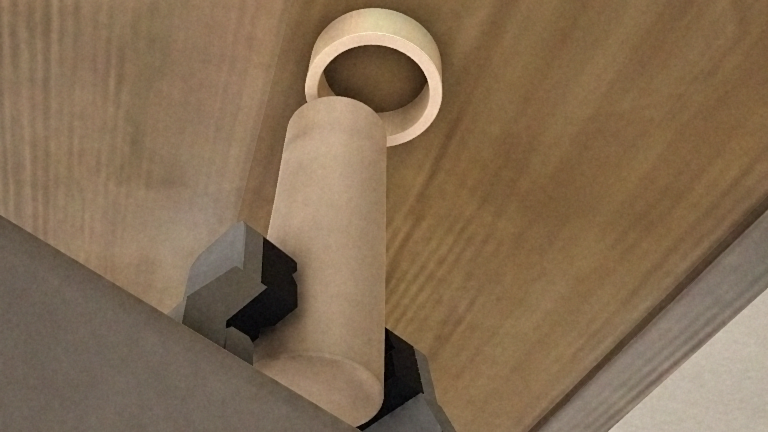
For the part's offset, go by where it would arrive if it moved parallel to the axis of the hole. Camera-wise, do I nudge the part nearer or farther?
nearer
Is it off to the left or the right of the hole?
left
